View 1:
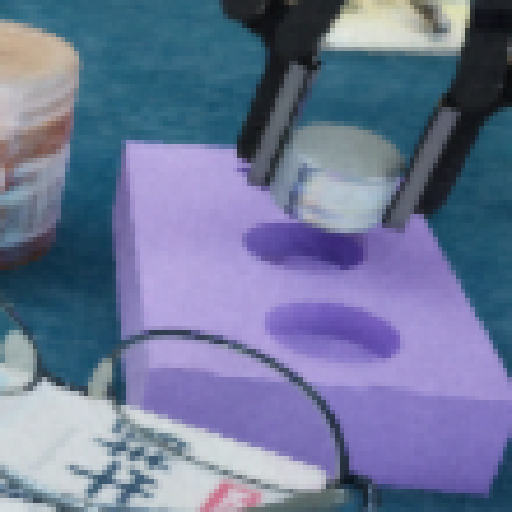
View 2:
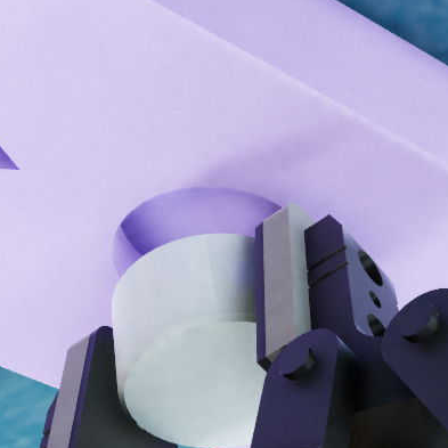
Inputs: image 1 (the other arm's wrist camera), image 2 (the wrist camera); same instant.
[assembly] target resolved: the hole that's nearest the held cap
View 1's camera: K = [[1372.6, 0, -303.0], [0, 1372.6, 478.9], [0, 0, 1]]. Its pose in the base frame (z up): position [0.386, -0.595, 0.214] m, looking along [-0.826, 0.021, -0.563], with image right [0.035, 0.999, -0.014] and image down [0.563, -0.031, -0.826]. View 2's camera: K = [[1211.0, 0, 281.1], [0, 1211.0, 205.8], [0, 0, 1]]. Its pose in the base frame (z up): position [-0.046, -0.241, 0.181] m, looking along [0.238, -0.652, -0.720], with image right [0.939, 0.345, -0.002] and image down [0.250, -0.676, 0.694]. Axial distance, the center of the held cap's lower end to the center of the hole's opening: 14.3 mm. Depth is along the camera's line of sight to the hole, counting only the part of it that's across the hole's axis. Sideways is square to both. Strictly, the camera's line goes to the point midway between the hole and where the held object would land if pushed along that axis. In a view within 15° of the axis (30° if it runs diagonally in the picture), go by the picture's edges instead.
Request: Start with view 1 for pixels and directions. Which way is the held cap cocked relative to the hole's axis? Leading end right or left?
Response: left
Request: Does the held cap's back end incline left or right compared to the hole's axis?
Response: right
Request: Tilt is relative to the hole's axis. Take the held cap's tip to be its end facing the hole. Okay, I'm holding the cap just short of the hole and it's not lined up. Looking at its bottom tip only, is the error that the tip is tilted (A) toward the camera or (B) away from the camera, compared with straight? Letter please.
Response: B
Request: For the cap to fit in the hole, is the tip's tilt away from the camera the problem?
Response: Yes
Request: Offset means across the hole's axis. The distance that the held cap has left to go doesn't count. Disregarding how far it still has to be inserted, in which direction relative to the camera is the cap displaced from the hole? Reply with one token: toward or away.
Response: away
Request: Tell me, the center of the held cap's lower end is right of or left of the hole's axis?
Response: right
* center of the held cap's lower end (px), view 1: x=325, y=202
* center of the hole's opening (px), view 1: x=302, y=246
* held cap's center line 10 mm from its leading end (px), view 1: x=337, y=173
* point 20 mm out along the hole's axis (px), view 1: x=318, y=186
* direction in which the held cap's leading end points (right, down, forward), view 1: [-0.05, 0.74, 0.67]
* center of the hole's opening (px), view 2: x=214, y=259
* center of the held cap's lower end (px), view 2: x=213, y=304
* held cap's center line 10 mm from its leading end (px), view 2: x=219, y=349
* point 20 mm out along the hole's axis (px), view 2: x=209, y=345
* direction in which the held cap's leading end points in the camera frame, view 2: [-0.15, -0.68, 0.72]
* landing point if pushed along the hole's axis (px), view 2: x=216, y=244
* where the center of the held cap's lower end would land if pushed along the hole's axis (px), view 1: x=314, y=245
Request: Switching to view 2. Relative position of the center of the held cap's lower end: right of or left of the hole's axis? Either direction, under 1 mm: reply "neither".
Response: neither
